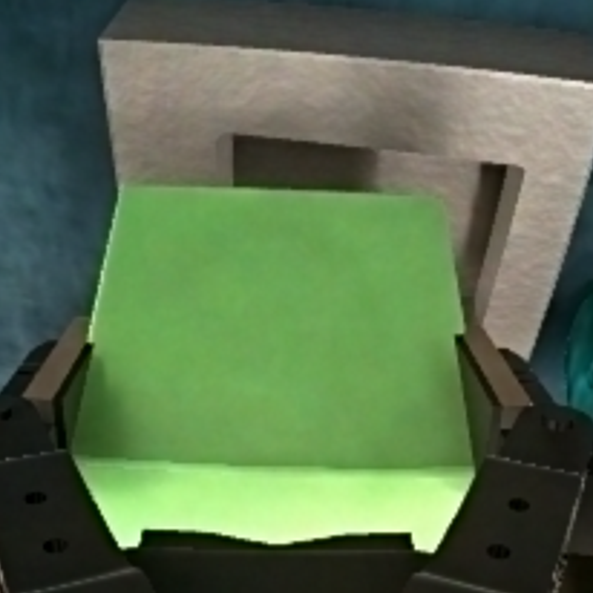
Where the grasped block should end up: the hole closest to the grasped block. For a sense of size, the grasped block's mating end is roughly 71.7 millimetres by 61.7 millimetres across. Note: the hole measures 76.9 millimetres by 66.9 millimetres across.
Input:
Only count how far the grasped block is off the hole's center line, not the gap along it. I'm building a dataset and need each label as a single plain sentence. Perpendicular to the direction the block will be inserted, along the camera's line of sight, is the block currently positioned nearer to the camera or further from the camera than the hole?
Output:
It is positioned nearer to the camera.
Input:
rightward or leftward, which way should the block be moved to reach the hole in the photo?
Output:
rightward
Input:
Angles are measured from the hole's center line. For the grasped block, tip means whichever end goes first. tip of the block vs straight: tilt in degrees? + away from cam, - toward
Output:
-5°
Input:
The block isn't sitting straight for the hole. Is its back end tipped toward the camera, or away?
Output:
Away
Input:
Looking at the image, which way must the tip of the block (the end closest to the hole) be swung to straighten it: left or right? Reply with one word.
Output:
right
